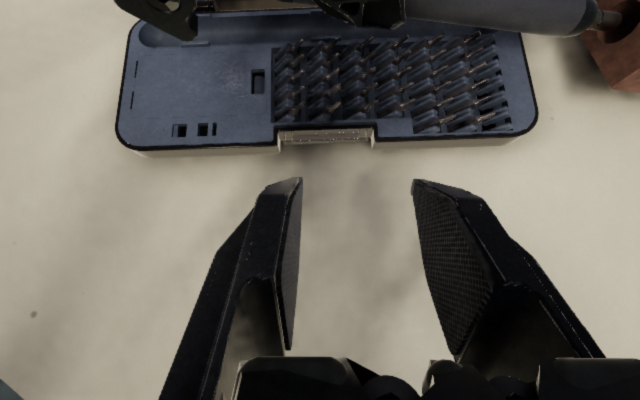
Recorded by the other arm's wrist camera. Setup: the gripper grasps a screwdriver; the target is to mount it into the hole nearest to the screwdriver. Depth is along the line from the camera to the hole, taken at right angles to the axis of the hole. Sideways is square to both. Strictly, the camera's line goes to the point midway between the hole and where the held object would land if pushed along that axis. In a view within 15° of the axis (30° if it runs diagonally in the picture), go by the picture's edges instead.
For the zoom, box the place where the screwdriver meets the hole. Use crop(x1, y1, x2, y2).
crop(460, 0, 640, 180)
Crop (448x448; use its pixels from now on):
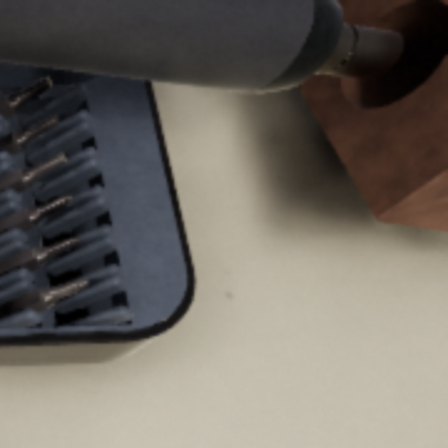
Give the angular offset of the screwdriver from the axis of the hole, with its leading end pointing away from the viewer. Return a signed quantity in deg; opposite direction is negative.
-2
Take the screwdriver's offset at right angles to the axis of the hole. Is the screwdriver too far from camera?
No
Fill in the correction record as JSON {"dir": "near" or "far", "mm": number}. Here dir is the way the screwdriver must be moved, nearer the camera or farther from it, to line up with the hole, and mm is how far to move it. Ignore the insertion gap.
{"dir": "far", "mm": 1.8}
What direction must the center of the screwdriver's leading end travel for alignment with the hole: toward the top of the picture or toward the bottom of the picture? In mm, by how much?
up, 0.5 mm
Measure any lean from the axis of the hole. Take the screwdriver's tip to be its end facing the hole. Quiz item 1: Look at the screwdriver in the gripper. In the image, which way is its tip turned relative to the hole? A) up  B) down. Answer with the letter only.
A
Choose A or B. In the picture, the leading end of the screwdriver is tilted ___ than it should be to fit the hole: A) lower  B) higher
B
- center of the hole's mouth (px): (394, 55)
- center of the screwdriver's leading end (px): (381, 56)
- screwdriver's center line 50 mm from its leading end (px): (141, 21)
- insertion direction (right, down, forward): [0.97, 0.02, 0.22]
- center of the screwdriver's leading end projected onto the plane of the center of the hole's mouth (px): (401, 60)
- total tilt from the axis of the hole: 3°
